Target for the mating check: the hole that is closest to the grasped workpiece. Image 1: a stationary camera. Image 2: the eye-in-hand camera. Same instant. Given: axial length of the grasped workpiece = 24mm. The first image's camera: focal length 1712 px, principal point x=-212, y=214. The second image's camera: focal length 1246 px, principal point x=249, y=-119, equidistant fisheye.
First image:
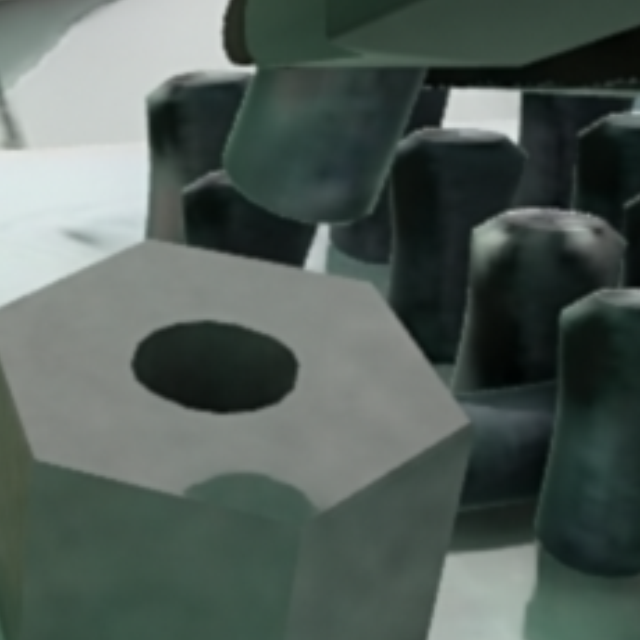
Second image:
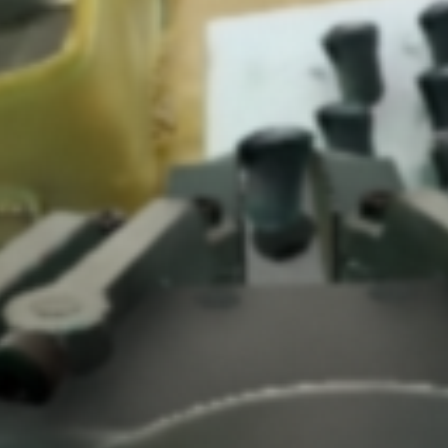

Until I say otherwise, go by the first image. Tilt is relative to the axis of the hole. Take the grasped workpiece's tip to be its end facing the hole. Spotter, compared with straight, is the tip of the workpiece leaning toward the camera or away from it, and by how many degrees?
Toward the camera, 4.6°
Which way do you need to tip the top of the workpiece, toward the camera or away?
toward
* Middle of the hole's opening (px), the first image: x=214, y=364
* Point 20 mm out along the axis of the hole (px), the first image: x=240, y=153
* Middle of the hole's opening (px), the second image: x=283, y=234
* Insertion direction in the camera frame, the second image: [0.21, 0.72, 0.66]
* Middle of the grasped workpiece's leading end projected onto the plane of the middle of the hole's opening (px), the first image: x=262, y=412
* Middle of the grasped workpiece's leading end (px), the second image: x=273, y=208
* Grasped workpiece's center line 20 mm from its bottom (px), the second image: x=275, y=149
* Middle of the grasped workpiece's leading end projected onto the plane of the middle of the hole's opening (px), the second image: x=293, y=260
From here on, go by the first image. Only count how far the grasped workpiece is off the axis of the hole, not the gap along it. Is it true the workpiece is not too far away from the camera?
Yes
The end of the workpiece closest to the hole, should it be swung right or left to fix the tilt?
It should be swung right.
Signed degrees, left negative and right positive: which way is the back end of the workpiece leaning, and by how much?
+11.6°
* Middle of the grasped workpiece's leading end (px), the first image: x=294, y=188
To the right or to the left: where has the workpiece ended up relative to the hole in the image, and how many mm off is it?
To the right, 4 mm
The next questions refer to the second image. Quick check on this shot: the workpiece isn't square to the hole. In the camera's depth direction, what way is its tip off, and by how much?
Away from the camera, 3.7°
